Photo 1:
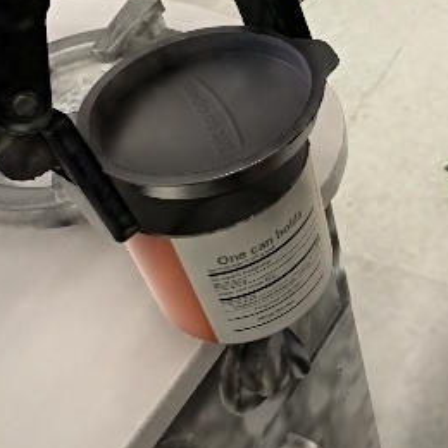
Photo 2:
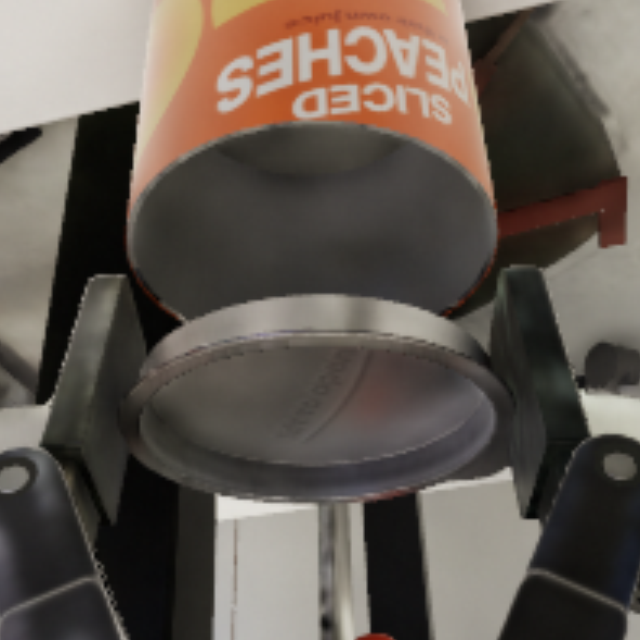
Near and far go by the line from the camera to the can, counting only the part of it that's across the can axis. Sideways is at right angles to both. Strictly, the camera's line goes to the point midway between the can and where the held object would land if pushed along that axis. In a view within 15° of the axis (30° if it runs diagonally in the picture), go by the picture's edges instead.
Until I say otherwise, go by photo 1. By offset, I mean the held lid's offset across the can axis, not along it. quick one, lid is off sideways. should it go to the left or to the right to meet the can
to the left
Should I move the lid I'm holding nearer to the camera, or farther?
I should move it farther.
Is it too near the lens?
Yes
